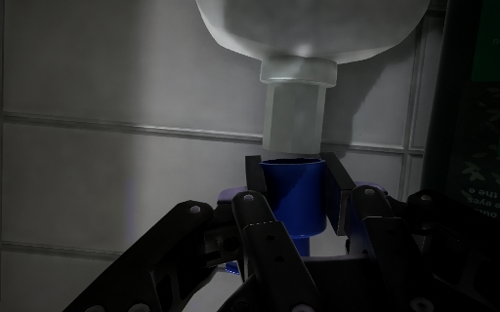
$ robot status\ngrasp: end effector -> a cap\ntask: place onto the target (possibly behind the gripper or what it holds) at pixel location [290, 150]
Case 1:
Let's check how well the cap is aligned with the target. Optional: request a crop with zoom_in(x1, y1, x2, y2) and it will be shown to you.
zoom_in(210, 120, 340, 250)
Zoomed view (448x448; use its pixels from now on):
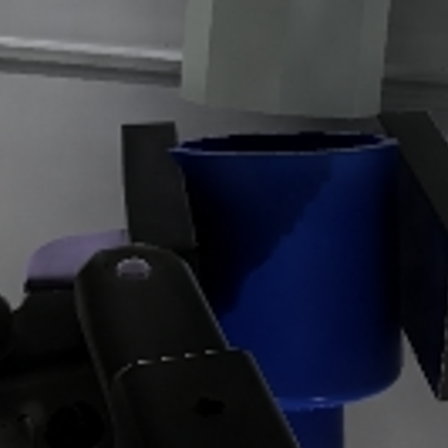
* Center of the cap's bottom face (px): [281, 141]
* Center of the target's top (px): [278, 106]
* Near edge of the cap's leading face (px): [280, 154]
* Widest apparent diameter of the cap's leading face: 233 px
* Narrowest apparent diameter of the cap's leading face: 23 px
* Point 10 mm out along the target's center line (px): [271, 184]
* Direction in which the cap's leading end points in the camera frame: [-0.04, -1.00, -0.08]
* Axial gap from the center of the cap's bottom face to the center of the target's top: 5 mm
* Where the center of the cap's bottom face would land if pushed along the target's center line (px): [284, 105]
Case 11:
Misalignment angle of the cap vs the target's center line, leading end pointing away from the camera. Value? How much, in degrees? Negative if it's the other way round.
+0.4
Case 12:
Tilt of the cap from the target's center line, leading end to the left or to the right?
Left
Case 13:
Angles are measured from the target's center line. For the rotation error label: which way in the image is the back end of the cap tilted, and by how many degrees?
Right, 7.1°
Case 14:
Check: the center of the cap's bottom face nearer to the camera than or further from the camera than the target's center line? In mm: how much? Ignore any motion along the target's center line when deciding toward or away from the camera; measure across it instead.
Can't tell exactly from this view: somewhere between 15 mm nearer and 9 mm further. A closer look or another angle would help.
